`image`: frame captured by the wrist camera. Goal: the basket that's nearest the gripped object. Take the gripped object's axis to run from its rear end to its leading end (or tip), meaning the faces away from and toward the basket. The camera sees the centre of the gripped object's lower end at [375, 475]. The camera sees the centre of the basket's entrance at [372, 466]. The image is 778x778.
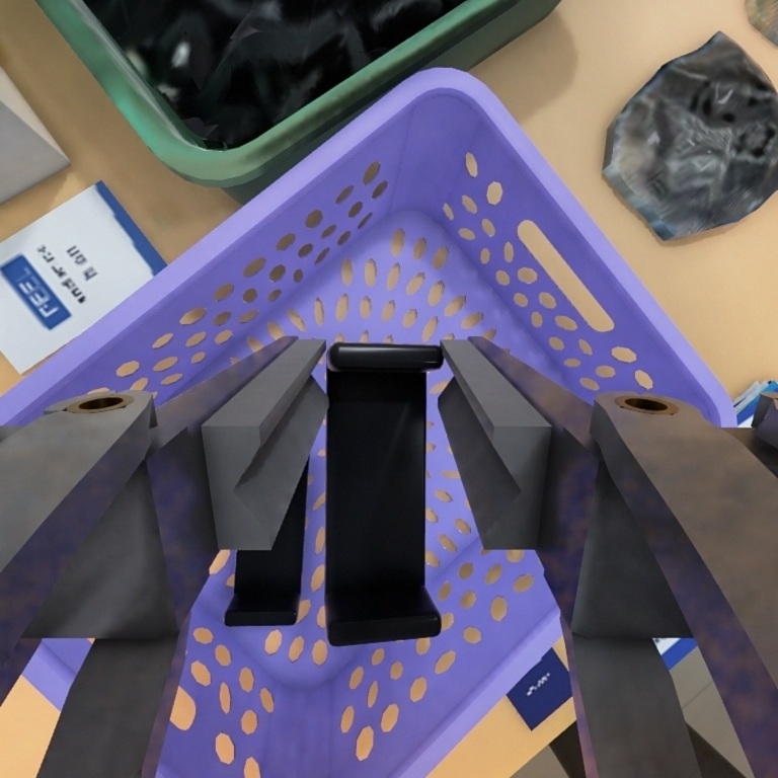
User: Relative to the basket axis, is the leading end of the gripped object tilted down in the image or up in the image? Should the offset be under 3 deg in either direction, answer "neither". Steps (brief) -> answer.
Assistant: Leading end at [375, 475]
20 mm back along its center line: [386, 491]
If it were straight, that would be at [383, 491]
The difference has a component of 0.7 px down in the image
At about 3.93 px/mm, that's 0.7 / 3.93 = 0.2 mm
Its rear end leans asin(0.2 / 20) = 1° that way, so its leading end points up in the image
Answer: neither
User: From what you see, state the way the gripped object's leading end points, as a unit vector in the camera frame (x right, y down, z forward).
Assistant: [-0.18, 0.00, 0.98]
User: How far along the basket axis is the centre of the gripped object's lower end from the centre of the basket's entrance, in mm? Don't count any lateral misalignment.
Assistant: Hard to tell when looking along the axis: roughly 2 to 17 mm. A side view would settle it.
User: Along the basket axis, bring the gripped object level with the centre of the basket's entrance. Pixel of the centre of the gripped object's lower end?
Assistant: [371, 468]
